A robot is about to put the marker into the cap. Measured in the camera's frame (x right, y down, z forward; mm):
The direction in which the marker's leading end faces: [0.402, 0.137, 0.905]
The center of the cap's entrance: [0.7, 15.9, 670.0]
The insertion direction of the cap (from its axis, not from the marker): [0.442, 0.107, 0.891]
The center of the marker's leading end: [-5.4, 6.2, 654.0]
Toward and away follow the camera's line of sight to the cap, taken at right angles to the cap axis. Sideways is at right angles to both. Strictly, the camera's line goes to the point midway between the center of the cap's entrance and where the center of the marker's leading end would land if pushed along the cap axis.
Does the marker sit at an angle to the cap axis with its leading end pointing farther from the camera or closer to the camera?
farther

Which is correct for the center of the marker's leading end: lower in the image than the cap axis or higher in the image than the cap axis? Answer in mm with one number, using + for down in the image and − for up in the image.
-8.0

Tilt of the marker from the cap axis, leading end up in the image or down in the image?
down
